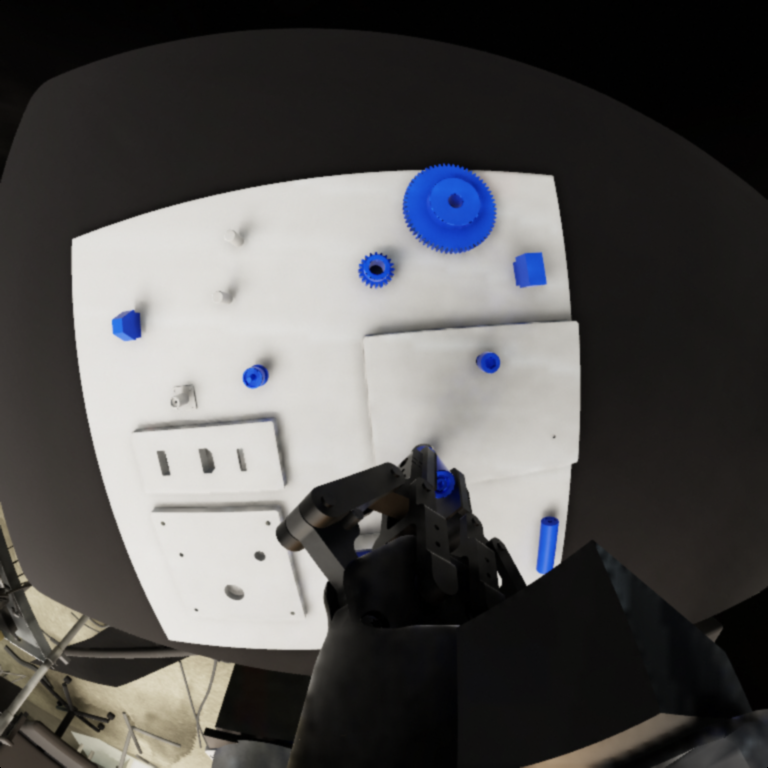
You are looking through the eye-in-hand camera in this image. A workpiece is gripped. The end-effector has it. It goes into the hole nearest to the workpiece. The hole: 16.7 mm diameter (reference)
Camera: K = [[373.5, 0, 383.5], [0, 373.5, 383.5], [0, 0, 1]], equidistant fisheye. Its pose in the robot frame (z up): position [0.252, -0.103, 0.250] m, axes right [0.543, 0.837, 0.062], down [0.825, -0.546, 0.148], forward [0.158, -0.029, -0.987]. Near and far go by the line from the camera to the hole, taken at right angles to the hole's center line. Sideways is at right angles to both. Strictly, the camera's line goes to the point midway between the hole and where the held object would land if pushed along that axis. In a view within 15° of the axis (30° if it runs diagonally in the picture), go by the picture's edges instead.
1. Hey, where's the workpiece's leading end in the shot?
[423, 457]
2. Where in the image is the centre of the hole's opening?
[423, 455]
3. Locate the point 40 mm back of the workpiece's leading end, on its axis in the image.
[437, 478]
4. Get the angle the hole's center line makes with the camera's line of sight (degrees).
22°
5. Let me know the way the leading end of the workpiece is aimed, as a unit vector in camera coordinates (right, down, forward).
[-0.09, -0.11, 0.99]
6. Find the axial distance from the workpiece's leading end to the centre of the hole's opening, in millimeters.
2.1 mm
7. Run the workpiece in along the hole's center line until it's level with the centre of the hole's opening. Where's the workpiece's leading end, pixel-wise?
[422, 456]
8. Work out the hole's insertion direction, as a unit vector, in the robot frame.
[0.00, 0.00, -1.00]
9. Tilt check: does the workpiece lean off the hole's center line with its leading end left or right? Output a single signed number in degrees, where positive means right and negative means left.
-3
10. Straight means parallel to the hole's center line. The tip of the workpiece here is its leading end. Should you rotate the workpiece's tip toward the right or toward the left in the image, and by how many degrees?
Toward the right, 3°
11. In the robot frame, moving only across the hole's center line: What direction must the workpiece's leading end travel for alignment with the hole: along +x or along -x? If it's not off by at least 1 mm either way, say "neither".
neither
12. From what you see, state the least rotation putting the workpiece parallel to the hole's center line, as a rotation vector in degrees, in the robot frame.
[3, 1, 0]
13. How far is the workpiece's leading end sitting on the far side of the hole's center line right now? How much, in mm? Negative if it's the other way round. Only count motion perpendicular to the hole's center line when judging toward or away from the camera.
0.2
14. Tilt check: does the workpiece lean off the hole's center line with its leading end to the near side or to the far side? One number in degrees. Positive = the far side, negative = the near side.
1
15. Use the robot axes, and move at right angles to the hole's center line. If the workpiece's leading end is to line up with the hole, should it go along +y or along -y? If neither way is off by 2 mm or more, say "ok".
ok
